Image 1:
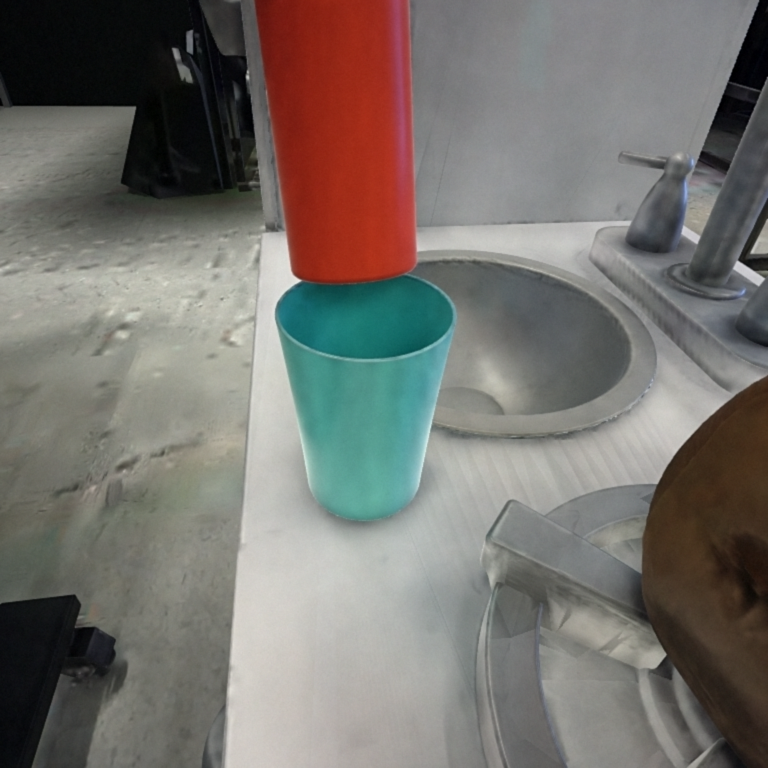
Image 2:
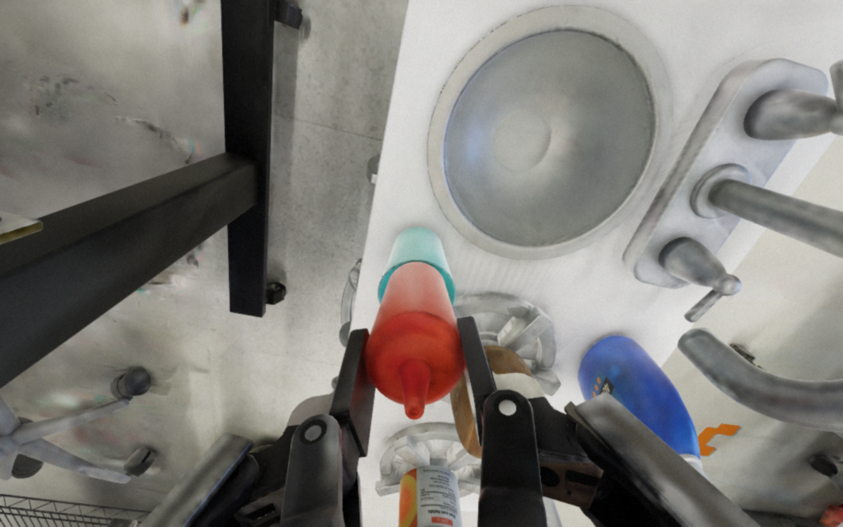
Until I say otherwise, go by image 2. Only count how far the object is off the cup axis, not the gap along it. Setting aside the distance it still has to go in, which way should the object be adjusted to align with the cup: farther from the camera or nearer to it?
Farther
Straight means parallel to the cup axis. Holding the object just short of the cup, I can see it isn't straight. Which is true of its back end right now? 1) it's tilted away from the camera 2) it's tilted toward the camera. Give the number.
2
